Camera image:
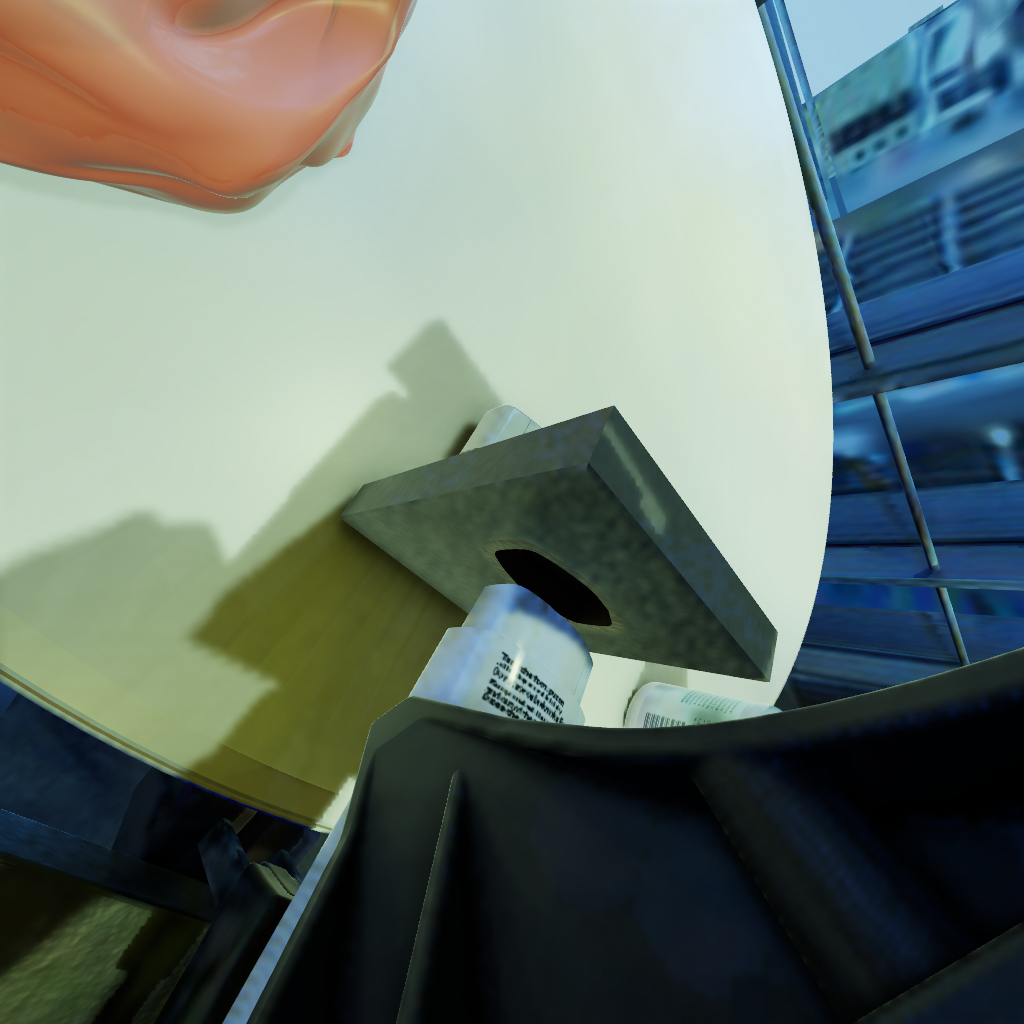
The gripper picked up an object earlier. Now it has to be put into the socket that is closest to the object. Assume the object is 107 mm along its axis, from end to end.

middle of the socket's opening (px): (554, 590)
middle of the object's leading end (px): (539, 628)
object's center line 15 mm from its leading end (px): (518, 676)
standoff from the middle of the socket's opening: 12.4 mm
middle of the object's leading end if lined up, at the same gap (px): (538, 628)
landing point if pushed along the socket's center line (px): (555, 590)

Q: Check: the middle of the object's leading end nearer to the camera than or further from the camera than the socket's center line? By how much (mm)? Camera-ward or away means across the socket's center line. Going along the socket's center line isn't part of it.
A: 0.1 mm nearer

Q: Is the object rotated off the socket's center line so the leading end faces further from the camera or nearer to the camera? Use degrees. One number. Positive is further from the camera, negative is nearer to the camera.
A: 9

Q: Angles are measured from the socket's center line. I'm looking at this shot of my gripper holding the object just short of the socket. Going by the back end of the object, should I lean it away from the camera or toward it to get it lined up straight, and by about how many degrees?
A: Away from the camera, 9°
